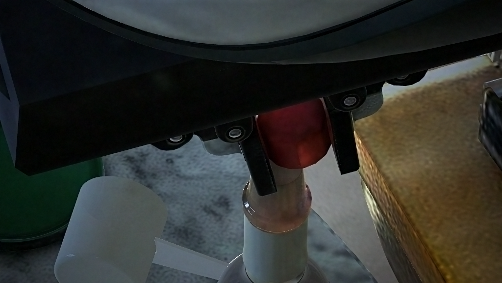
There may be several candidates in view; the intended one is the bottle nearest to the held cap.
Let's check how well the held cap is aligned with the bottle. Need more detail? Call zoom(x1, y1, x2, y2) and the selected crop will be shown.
zoom(230, 90, 370, 230)
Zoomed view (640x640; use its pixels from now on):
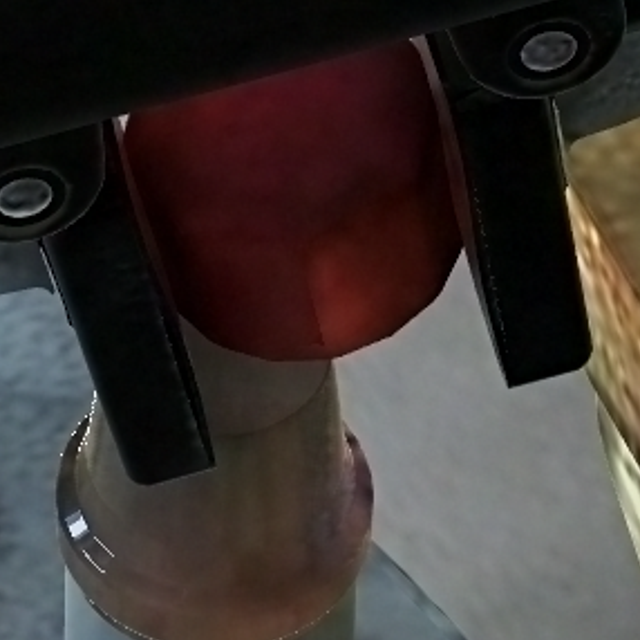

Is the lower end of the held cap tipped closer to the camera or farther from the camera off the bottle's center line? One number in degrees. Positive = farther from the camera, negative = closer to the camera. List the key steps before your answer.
Lower end at (309, 230)
10 mm back along its center line: (289, 151)
If it were straight, that would be at (314, 143)
The difference has a component of 7.4 px closer to the camera
At about 9.97 px/mm, that's 7.4 / 9.97 = 0.7 mm
Its back end leans asin(0.7 / 10) = 4° that way, so its lower end points farther from the camera
Answer: 4

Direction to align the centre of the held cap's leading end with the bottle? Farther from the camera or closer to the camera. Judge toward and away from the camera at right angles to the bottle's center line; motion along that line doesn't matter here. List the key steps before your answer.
Lower end at (309, 230), bottle at (218, 347)
Gap along the axis ≈ 18.0 mm
Pushed straight on, it lands at (301, 380)
Its miss has a component of 29.1 px closer to the camera
Scale that way ≈ 9.8 px/mm
Offset = 29.1 / 9.8 = 3.0 mm
Answer: Farther

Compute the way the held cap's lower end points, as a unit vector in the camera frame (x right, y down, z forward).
[0.18, 0.59, 0.79]
